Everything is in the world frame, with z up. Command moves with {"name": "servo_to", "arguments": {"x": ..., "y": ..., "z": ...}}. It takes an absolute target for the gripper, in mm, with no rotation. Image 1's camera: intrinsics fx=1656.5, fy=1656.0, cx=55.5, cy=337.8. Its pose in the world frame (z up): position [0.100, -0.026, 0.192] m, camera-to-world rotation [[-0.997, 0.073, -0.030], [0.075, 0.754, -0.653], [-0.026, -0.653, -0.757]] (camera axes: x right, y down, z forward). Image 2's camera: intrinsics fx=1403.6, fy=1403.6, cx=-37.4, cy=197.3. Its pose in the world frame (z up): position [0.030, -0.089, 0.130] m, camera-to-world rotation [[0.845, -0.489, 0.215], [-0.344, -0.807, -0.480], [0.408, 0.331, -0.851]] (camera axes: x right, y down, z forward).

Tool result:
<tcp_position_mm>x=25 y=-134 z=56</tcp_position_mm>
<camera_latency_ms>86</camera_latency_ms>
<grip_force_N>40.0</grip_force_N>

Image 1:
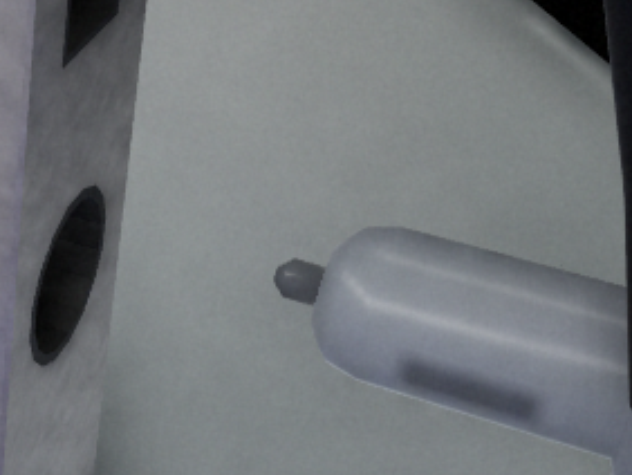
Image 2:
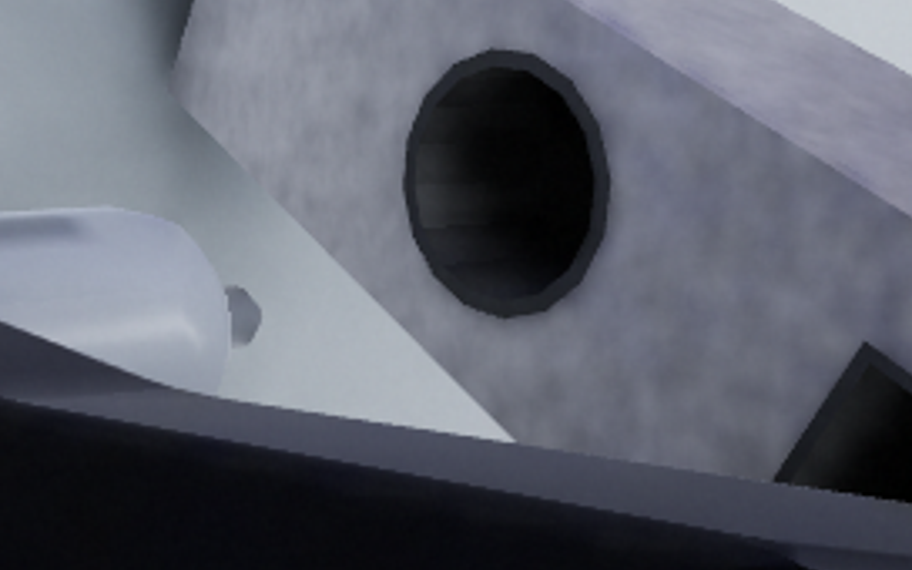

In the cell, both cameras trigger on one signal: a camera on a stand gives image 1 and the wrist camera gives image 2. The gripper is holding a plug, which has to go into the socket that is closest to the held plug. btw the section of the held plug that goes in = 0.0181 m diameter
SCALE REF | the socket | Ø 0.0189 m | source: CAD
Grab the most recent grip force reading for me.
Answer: 40.0 N
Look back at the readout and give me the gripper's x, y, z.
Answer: x=25 y=-134 z=56
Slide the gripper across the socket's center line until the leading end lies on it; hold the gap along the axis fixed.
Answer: {"name": "servo_to", "arguments": {"x": 30, "y": -125, "z": 56}}
